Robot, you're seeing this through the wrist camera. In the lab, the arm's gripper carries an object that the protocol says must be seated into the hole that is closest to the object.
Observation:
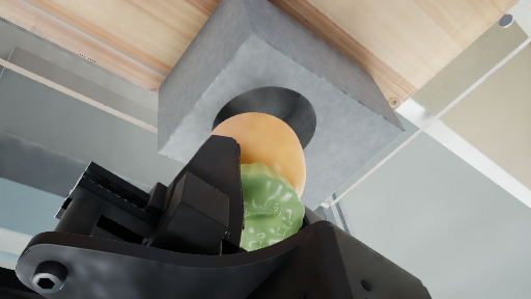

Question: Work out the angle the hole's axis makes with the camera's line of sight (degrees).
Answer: 41.5°
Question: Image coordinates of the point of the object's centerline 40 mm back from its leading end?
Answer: (254, 220)
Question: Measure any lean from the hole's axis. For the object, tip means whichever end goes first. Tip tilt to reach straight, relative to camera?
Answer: 15.6° toward the camera.
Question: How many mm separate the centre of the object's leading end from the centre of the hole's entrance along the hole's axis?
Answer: 14 mm
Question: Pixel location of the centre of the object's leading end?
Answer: (253, 156)
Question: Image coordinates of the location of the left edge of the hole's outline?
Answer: (213, 143)
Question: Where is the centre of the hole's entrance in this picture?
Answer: (265, 131)
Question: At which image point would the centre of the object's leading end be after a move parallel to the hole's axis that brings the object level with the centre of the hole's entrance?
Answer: (247, 131)
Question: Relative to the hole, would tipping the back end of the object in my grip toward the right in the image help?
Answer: Yes
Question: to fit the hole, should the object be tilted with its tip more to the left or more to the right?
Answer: left
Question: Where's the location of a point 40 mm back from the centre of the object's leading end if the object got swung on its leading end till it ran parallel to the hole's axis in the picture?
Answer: (271, 241)
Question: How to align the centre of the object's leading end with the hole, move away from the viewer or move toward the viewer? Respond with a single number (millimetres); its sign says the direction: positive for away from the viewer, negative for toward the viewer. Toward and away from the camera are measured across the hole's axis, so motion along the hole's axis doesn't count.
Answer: +2
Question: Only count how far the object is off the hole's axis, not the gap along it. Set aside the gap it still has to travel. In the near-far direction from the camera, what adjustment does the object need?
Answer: Move it farther from the camera.
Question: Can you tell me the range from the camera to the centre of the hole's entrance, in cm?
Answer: 18.0 cm
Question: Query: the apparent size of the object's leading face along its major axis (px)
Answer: 97 px
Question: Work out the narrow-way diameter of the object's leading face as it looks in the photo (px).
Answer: 85 px
